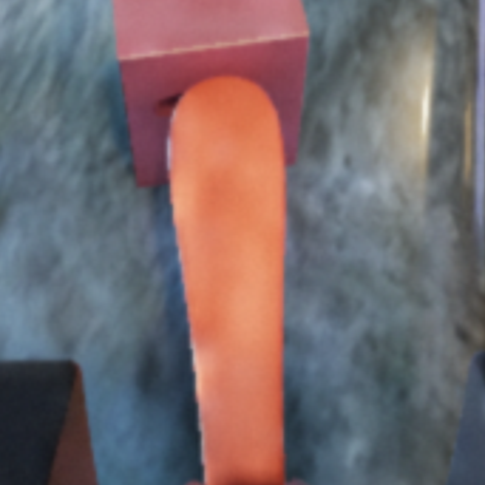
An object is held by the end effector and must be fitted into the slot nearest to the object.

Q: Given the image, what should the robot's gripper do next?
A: Swing the object's rear end 6.0° to the right and 5.6° toward the viewer, pivoting on its leading end. Move the object 4 mm to the left and 6 mm away from the viewer. Then slide it straight in.

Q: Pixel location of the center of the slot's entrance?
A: (207, 99)

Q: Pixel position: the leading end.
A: (223, 80)

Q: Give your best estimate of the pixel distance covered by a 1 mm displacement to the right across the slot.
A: 4.8

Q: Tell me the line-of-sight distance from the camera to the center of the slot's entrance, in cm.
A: 19.6 cm

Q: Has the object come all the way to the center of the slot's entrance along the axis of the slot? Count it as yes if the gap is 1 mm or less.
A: Yes

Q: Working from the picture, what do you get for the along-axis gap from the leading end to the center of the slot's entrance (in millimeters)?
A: 0

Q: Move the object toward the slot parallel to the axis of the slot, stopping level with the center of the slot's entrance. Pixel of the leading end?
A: (223, 79)

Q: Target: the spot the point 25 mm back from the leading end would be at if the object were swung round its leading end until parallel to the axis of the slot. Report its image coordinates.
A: (244, 194)
